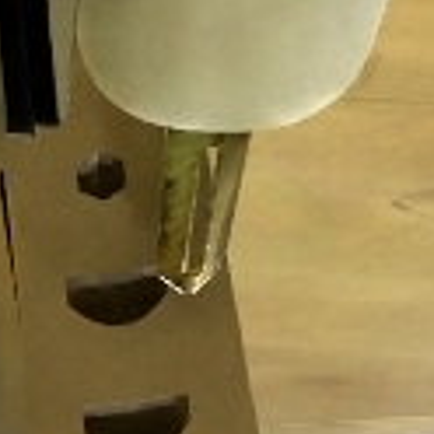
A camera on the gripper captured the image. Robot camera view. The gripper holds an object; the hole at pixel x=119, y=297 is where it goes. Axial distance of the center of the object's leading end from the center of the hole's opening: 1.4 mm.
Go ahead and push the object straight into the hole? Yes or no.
No. Shift the object 10.3 mm left. Then guide it straight in.
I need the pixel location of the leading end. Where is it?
(189, 291)
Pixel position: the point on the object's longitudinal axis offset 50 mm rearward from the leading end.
(208, 142)
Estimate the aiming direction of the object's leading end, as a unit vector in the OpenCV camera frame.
[0.04, 0.39, 0.92]
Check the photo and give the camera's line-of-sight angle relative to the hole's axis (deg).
20°
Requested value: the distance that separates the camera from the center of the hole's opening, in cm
21.4 cm
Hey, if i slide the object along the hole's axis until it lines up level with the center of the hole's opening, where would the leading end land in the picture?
(189, 294)
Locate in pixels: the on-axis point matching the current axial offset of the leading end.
(119, 294)
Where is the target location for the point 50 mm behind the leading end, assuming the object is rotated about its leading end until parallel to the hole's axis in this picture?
(209, 142)
